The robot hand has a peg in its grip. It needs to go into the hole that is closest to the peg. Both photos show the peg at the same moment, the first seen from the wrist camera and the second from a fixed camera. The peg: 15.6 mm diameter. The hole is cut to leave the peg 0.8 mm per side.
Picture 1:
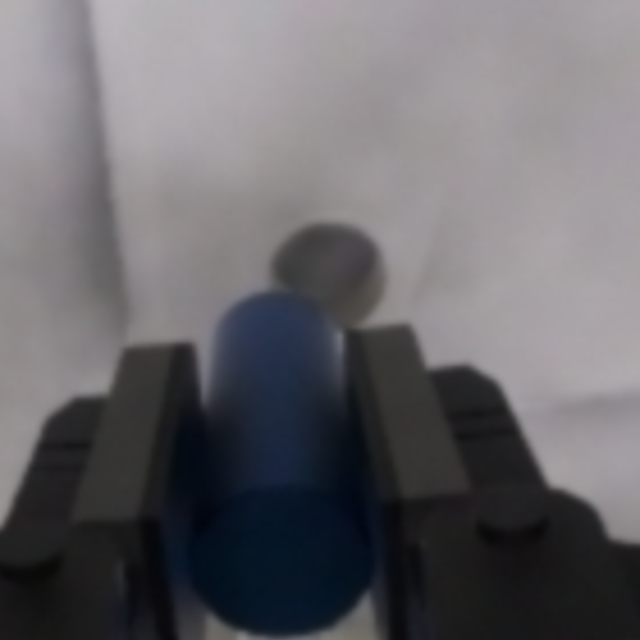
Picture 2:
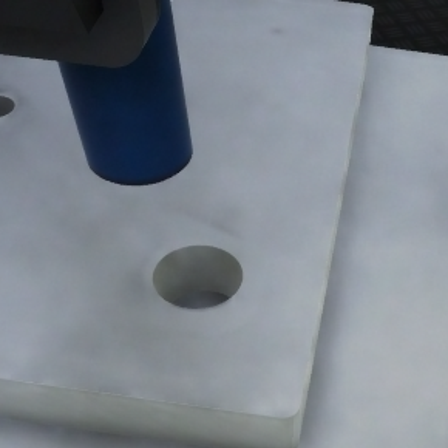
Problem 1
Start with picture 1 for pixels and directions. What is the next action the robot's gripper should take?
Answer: Swing the peg's back end 2° to the far side, pivoting on its leading end. Shift the peg 7.9 mm right and 4.1 mm to the far side. Then guide it straight in.
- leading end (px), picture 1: [275, 350]
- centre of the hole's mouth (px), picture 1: [327, 279]
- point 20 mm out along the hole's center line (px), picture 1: [337, 332]
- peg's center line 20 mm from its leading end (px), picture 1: [277, 421]
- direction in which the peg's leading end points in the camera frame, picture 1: [-0.01, -0.14, 0.99]
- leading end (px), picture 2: [140, 155]
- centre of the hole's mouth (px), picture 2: [197, 275]
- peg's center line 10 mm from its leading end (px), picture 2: [127, 94]
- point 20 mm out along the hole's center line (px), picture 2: [188, 193]
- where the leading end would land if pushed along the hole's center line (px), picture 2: [167, 302]
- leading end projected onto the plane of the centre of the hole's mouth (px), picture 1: [271, 259]
